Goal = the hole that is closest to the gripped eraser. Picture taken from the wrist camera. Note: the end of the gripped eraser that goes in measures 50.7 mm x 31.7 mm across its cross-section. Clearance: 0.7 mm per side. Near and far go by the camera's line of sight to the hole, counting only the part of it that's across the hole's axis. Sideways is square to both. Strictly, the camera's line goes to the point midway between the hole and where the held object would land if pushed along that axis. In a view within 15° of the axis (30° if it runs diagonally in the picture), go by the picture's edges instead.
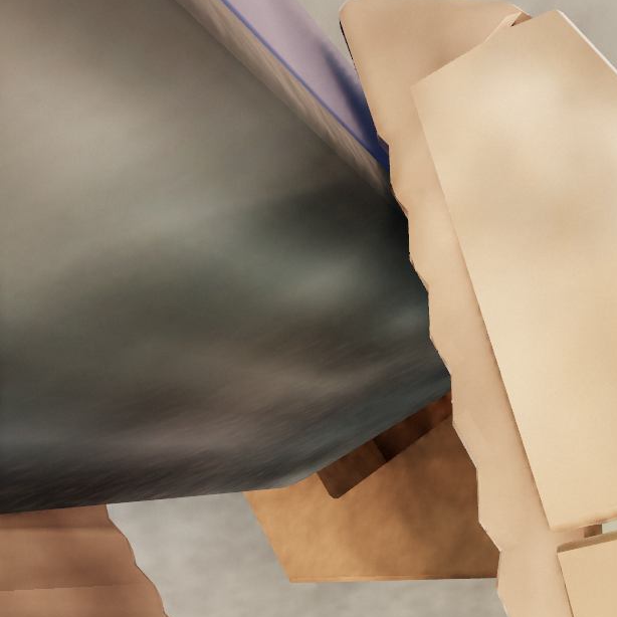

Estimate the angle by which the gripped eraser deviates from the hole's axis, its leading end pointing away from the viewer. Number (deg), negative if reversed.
3
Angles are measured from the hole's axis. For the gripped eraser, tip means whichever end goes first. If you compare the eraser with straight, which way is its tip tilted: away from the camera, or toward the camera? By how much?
Away from the camera, 3 degrees
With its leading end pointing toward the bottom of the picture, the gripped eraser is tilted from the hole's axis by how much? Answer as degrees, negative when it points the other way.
-1
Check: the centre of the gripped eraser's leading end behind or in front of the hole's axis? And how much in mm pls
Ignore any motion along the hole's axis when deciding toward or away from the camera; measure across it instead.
1.6 mm behind
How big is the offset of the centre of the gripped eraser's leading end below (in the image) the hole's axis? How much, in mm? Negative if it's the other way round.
0.8
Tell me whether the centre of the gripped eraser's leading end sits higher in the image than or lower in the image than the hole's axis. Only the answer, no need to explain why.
Lower
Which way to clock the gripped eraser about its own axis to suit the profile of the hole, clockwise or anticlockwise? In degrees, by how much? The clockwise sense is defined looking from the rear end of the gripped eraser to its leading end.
6° anticlockwise
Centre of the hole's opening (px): (398, 342)
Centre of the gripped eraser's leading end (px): (370, 335)
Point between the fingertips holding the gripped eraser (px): (163, 230)
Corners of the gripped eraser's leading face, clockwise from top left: (224, 330), (444, 183), (539, 339), (297, 485)
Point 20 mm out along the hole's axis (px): (352, 320)
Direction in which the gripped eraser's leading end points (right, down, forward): [0.34, 0.14, 0.93]
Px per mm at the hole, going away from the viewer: 5.1
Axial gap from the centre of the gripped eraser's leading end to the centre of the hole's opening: 8.5 mm
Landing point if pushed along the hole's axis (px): (388, 343)
